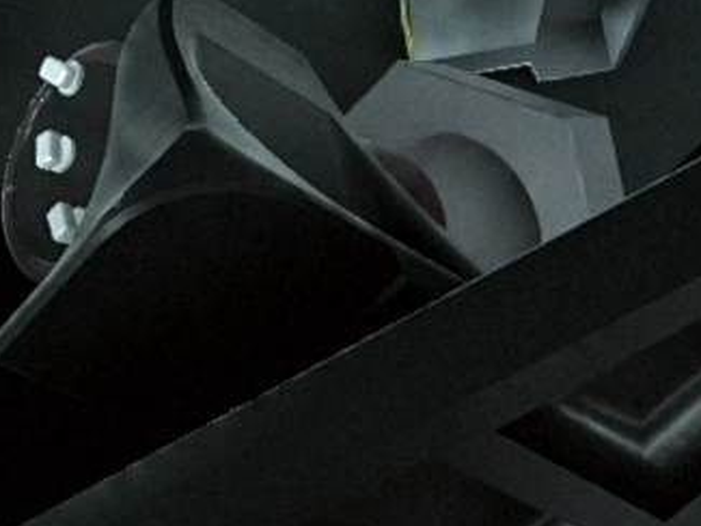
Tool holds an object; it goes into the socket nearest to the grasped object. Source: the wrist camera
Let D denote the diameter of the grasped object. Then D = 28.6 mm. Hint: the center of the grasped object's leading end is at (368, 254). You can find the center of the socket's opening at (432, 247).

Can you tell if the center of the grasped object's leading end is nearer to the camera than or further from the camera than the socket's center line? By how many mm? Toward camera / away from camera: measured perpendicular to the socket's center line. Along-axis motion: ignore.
further, 3 mm
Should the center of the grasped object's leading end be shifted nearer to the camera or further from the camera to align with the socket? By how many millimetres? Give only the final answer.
nearer, 3 mm
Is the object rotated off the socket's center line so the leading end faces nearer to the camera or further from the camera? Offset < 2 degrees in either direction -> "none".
nearer
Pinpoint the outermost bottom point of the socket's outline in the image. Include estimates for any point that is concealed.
(453, 364)
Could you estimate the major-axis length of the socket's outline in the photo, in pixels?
236 px
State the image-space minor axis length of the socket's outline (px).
210 px
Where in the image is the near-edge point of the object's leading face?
(451, 233)
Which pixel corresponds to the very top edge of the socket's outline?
(412, 132)
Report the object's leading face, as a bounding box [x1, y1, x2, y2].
[294, 154, 451, 360]
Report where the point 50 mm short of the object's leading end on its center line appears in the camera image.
(73, 159)
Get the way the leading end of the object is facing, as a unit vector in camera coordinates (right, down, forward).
[0.67, 0.30, 0.68]
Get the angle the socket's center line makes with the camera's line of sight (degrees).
26.0 degrees
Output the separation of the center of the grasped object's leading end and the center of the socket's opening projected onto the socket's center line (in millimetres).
13 mm
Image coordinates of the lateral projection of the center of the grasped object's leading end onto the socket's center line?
(390, 254)
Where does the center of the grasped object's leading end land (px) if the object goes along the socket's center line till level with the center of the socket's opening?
(412, 247)
